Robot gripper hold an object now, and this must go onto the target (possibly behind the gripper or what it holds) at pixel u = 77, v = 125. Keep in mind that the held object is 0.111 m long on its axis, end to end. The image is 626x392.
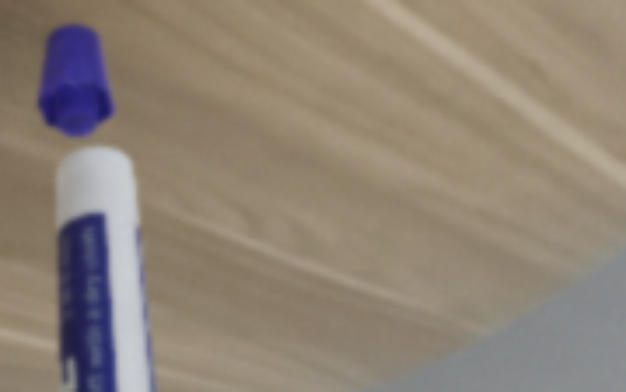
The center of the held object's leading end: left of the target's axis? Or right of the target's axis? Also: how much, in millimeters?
Right, 3.5 mm
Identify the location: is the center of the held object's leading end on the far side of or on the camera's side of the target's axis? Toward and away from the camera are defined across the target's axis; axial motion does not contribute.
Camera's side
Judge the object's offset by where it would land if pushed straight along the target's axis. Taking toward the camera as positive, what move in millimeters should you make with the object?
-6.2 mm
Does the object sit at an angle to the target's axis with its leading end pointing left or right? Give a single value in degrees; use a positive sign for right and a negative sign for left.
1
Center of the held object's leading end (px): (94, 169)
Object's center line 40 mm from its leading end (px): (104, 336)
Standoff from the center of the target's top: 18.6 mm
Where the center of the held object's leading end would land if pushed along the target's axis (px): (90, 108)
